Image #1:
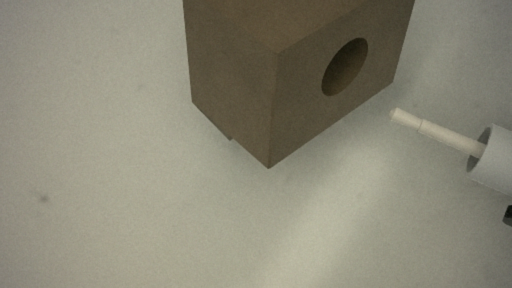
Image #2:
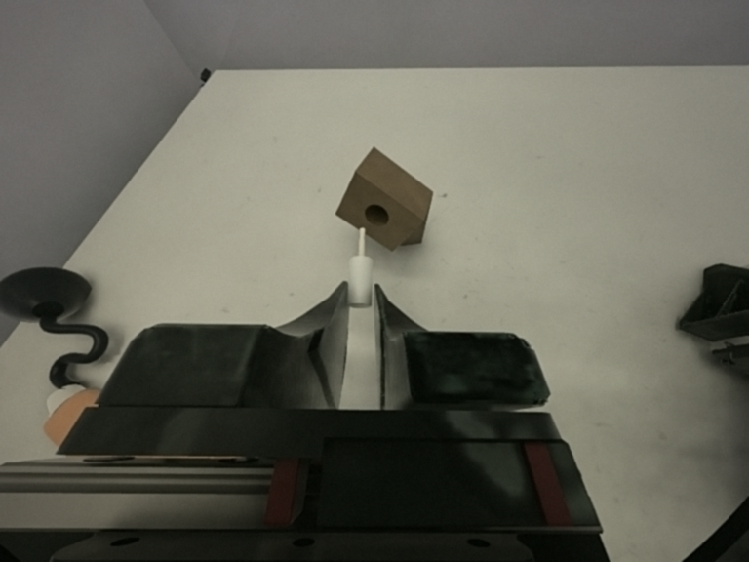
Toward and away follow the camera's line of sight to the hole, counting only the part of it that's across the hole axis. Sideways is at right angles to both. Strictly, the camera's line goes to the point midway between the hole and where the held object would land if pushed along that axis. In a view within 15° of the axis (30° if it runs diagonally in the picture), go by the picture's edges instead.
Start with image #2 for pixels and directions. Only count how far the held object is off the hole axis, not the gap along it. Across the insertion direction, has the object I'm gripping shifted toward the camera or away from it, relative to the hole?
It has shifted toward the camera.
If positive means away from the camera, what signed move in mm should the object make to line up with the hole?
+1.3 mm
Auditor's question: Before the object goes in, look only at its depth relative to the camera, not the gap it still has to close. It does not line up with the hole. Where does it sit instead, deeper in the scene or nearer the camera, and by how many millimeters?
Nearer the camera, 1.3 mm
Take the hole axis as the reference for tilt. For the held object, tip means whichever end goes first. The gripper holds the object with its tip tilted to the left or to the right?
The tip is tilted to the left.
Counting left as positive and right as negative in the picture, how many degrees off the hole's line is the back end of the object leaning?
-23°
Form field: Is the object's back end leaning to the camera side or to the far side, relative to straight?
The back end leans 11° to the far side.
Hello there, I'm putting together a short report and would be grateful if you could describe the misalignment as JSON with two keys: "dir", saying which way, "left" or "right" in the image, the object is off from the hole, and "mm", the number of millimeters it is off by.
{"dir": "left", "mm": 4.8}
